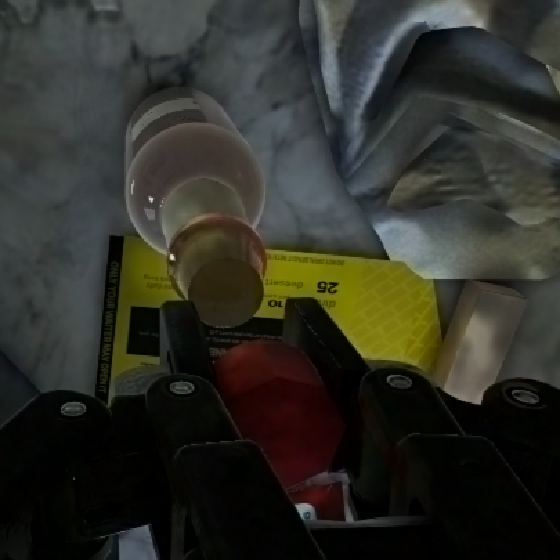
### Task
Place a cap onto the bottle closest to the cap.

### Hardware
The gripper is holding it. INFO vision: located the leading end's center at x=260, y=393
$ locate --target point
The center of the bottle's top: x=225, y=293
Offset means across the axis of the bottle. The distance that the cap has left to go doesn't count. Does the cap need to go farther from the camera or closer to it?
Closer to the camera, by 6.8 mm.

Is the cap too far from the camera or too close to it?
Too far from the camera, by 6.8 mm.
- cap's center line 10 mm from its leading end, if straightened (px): x=269, y=422
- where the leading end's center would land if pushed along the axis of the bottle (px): x=236, y=317
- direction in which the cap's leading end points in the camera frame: [-0.05, -0.32, 0.95]

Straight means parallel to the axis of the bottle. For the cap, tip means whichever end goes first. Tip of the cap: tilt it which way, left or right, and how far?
4° to the right
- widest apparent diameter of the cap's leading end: 120 px
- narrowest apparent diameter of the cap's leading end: 103 px
